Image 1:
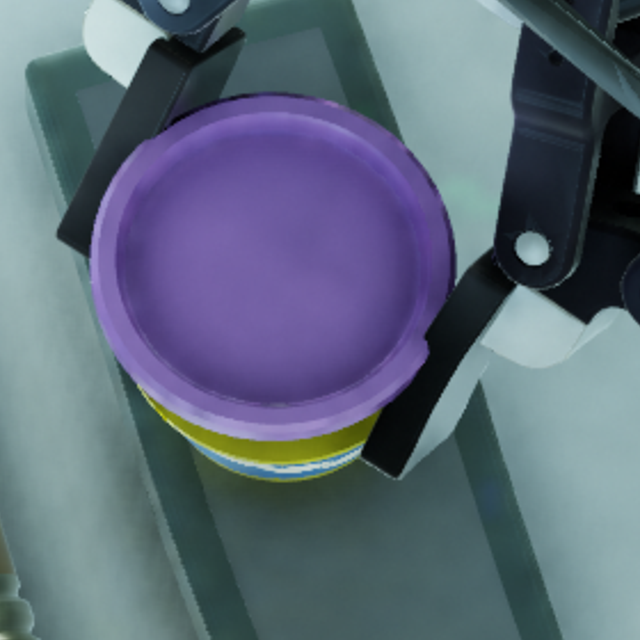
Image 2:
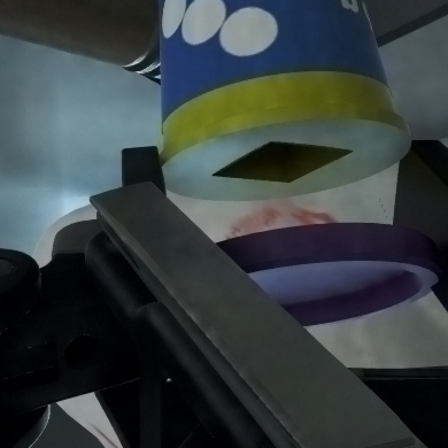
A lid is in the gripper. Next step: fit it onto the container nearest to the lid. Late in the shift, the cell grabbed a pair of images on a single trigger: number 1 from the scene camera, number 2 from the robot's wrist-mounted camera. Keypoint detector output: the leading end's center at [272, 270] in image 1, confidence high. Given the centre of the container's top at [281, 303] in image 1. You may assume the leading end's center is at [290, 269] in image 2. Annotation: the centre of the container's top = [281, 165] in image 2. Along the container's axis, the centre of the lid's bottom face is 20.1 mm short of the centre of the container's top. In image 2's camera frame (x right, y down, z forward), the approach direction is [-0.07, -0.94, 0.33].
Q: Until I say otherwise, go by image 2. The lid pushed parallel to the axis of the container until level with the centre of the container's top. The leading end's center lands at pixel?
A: [275, 167]
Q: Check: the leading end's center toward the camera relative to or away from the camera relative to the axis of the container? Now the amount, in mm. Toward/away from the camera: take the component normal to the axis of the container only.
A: Away, 0.6 mm
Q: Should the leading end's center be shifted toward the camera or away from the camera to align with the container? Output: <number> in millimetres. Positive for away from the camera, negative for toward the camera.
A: -0.6
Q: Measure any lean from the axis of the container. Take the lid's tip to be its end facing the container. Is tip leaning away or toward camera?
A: away
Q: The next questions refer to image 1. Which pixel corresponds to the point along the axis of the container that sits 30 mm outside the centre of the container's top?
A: [281, 253]
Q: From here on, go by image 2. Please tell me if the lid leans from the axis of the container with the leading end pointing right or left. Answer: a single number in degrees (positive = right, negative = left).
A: -1.2
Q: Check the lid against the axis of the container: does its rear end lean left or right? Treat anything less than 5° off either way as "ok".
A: ok
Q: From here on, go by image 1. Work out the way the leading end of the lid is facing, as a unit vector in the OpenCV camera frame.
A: [-0.07, 0.31, 0.95]
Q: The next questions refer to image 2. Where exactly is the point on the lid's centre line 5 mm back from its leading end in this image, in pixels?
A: [294, 296]
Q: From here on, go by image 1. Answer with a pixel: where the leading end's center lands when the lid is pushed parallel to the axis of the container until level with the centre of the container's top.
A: [272, 303]
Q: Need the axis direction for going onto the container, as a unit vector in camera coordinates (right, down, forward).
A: [-0.02, 0.24, 0.97]
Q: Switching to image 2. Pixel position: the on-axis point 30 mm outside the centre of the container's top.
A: [304, 322]
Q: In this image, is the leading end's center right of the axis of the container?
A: No
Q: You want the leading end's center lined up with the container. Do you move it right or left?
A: Right
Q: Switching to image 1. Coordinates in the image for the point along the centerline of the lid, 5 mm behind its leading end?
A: [274, 260]
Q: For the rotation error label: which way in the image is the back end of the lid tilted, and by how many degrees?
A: Right, 3.1°
